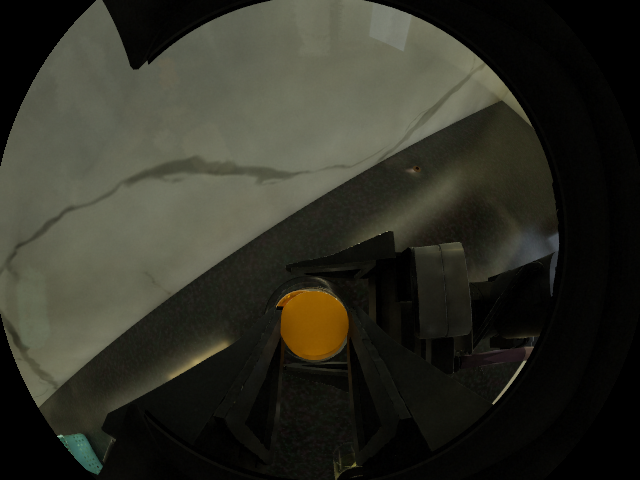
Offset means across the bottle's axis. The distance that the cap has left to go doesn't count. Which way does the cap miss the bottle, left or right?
right
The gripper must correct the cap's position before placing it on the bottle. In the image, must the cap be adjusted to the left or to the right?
To the left
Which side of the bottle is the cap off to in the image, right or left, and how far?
Right, 7.1 mm
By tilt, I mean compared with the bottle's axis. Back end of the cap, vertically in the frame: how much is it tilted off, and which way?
14°, up
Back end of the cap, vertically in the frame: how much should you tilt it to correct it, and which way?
14°, down
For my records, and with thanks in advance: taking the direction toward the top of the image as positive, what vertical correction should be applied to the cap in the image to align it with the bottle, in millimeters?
+5.1 mm
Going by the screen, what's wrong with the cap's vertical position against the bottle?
It's low
